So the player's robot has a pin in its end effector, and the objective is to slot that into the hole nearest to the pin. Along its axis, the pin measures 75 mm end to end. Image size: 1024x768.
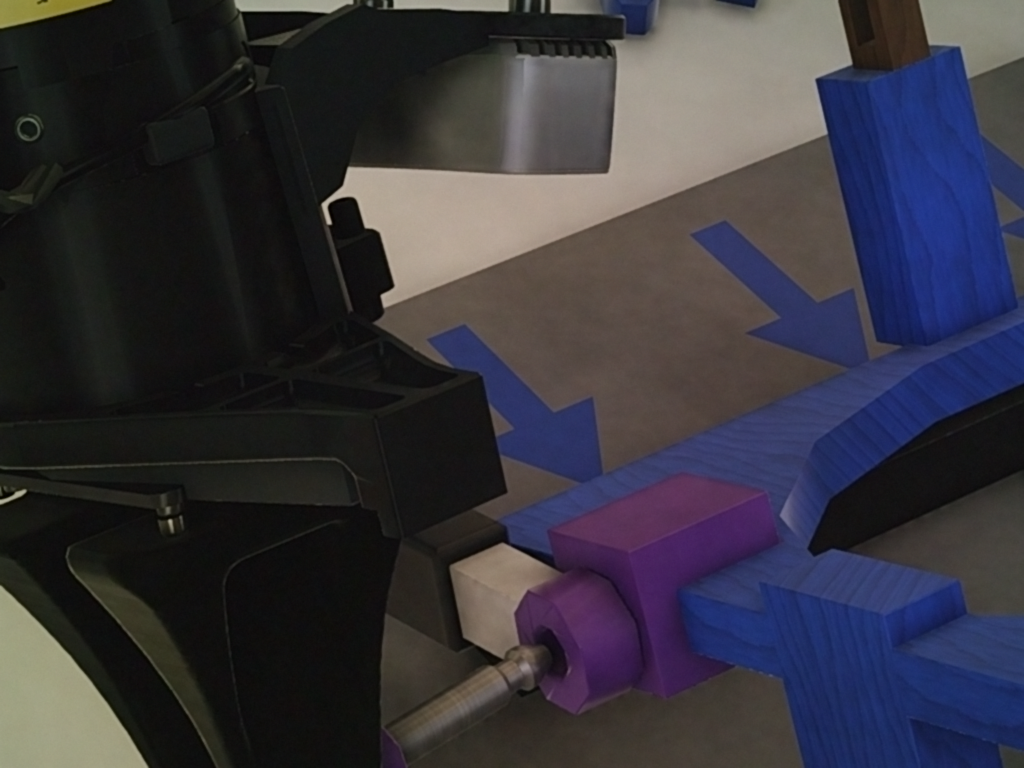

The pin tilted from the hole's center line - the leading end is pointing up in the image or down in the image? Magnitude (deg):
Up, 5°
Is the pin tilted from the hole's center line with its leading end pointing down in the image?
No
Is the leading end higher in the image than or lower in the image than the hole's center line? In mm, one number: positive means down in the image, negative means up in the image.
0
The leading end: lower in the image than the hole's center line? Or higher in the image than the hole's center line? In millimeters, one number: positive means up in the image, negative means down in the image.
0
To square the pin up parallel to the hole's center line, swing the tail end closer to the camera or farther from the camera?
Farther
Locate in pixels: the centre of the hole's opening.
[551, 652]
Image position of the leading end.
[545, 653]
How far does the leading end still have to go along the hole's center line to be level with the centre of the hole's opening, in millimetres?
1 mm
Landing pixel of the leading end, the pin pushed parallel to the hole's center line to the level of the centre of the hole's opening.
[550, 651]
